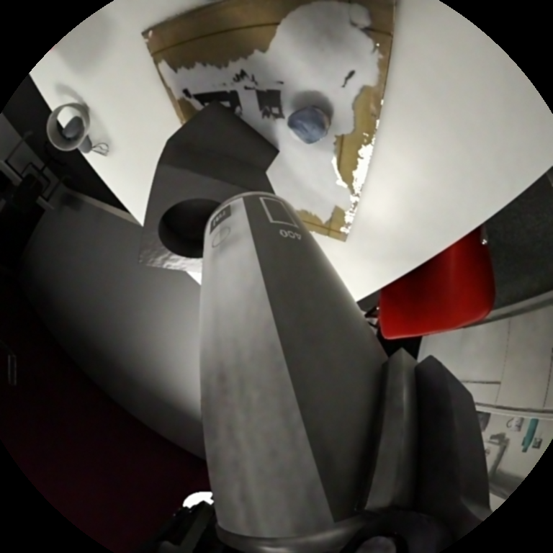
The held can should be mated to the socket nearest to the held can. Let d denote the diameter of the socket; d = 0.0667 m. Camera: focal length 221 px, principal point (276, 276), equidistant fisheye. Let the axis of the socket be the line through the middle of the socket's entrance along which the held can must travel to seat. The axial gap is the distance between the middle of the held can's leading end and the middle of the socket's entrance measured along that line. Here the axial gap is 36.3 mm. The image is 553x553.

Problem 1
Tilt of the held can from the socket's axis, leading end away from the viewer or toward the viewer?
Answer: Away
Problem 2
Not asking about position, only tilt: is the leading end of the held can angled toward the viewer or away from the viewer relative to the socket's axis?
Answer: Away
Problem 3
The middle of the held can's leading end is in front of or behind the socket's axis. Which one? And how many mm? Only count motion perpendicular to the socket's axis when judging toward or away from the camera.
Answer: In front, 19.9 mm
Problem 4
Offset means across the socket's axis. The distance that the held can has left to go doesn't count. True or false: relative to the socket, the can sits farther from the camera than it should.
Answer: False
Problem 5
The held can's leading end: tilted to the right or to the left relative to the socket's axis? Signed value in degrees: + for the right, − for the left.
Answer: +2.8
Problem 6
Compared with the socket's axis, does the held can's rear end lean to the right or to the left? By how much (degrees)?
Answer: Left, 2.8°
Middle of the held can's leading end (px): (254, 239)
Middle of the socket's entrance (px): (198, 232)
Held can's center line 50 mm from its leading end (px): (268, 292)
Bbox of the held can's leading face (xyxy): [203, 191, 302, 277]
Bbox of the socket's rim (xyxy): [158, 198, 238, 258]
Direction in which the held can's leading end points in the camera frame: [-0.21, -0.64, 0.74]
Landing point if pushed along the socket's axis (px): (245, 206)
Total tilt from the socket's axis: 15.7°
